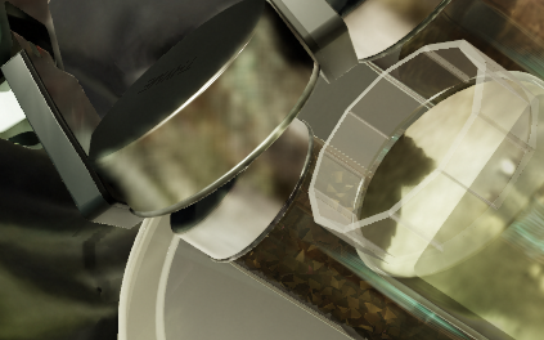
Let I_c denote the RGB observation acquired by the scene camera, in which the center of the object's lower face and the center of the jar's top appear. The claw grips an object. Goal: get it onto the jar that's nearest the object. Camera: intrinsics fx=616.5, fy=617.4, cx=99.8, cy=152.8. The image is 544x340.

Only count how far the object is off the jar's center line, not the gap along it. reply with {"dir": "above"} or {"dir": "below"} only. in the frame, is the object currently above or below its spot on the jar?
{"dir": "below"}
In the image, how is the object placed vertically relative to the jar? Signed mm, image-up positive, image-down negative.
-15.6 mm
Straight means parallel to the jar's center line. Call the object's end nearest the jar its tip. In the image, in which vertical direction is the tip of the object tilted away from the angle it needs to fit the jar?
Down
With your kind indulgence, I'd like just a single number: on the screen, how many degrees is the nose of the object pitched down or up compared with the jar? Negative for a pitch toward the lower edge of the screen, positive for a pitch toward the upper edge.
-15°
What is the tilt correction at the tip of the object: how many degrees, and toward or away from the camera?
3° toward the camera
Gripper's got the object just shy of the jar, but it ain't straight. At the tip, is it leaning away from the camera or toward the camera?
Away
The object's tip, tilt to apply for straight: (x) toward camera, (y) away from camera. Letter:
x
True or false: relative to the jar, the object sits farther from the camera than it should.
True
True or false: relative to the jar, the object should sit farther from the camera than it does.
False
